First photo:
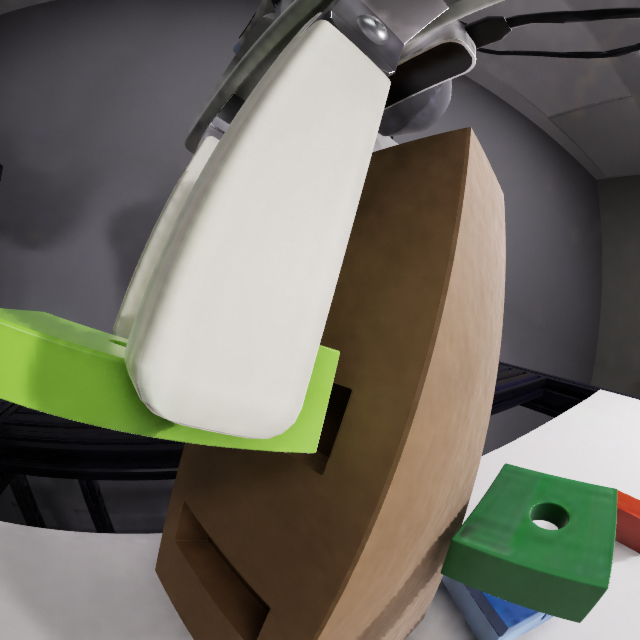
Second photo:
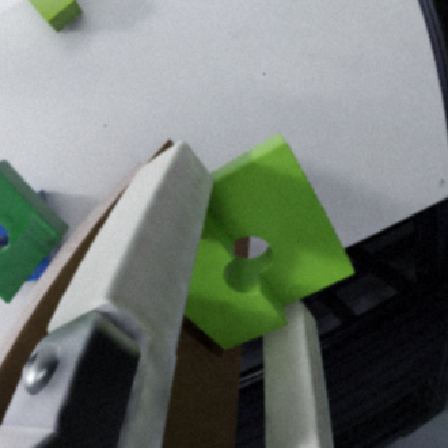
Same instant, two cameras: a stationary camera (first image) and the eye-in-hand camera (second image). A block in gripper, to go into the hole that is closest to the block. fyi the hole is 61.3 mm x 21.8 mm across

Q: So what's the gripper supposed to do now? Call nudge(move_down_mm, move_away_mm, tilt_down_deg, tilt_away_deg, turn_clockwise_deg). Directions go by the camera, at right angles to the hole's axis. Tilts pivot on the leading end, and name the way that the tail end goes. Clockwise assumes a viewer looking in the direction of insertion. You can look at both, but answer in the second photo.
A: nudge(3.9, 8.9, -2, -6, 3)
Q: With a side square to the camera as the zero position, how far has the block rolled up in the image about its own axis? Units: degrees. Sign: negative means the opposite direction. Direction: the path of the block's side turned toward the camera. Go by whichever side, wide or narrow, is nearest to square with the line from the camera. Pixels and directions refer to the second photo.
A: -35
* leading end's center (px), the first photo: [255, 378]
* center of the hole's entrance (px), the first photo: [264, 398]
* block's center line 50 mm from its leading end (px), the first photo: [59, 323]
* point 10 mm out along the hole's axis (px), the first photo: [237, 390]
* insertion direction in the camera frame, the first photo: [0.67, 0.35, 0.65]
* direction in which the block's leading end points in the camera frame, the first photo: [0.74, 0.29, 0.60]
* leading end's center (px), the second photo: [181, 290]
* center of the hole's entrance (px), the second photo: [179, 302]
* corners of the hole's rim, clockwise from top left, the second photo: [135, 239], [226, 323], [222, 359], [116, 272]
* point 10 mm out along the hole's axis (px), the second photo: [196, 293]
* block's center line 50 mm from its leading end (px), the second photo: [300, 230]
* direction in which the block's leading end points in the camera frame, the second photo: [-0.85, 0.44, 0.28]
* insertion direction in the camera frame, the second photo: [-0.80, 0.46, 0.38]
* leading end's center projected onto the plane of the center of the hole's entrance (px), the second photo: [162, 300]
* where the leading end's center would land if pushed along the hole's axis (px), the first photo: [286, 387]
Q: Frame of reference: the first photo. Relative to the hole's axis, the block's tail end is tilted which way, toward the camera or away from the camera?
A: away
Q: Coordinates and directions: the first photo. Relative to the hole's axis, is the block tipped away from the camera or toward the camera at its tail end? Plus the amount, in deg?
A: away, 5°
